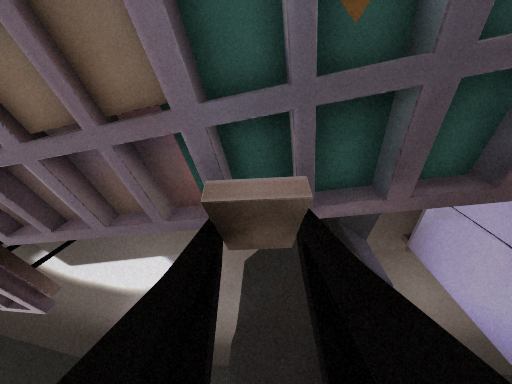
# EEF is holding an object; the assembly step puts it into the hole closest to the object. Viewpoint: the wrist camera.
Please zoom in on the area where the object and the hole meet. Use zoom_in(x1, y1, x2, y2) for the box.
zoom_in(100, 20, 360, 280)
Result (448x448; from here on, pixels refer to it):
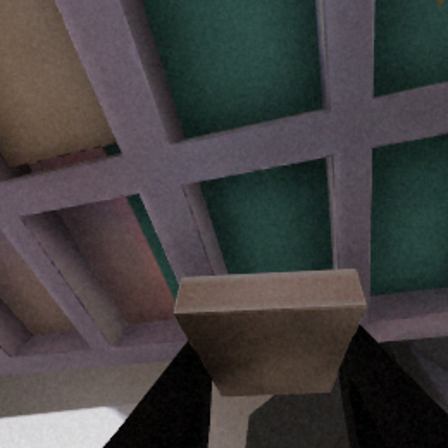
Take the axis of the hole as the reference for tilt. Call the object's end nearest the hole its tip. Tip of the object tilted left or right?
Left
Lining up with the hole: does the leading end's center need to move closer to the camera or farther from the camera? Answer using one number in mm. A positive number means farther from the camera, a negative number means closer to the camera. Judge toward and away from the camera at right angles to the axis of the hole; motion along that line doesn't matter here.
-11
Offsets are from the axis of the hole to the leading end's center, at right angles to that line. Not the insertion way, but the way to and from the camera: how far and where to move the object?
11 mm closer to the camera
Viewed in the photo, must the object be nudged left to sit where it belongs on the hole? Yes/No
Yes
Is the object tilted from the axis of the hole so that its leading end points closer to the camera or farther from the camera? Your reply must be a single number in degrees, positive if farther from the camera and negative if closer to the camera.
-18.1
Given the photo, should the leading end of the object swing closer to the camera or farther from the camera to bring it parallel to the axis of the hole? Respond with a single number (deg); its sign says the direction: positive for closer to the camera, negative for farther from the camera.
-18.1
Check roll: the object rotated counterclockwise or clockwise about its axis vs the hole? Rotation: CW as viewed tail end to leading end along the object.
Clockwise
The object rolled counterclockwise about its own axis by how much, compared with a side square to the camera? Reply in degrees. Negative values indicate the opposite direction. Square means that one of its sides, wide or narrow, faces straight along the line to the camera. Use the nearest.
1.0
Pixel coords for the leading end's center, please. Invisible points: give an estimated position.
(272, 331)
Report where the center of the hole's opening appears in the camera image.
(272, 263)
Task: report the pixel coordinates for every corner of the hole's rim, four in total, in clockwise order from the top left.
(181, 184), (332, 155), (341, 323), (234, 334)
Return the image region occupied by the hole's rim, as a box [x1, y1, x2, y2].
[181, 155, 341, 334]
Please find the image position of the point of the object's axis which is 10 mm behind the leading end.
(273, 364)
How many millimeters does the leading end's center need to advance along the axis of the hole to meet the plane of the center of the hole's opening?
19 mm
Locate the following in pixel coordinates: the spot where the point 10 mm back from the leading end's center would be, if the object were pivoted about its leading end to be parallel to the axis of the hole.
(270, 358)
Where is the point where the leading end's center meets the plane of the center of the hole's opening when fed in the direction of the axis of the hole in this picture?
(274, 293)
